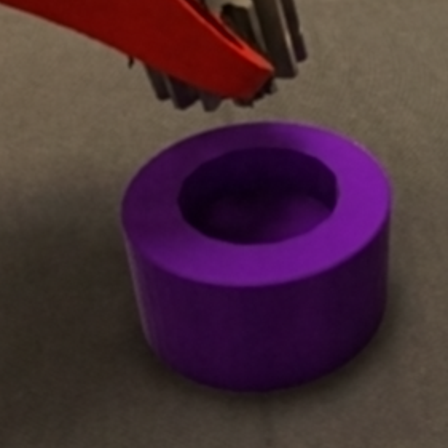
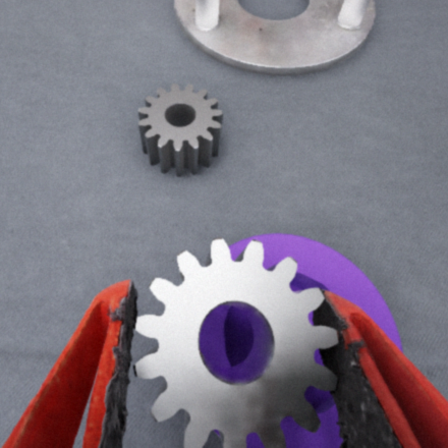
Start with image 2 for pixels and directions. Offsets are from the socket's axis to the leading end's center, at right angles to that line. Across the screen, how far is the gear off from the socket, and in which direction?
23 mm to the left
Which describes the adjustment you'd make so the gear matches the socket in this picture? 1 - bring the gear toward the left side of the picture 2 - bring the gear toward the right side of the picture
2
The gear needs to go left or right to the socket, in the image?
Right
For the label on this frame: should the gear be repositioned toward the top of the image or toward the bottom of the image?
Top
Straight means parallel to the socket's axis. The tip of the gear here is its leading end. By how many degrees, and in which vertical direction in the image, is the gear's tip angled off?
10.8° up
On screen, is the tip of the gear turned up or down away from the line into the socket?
up
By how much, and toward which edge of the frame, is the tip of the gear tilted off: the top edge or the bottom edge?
10.8° toward the top edge
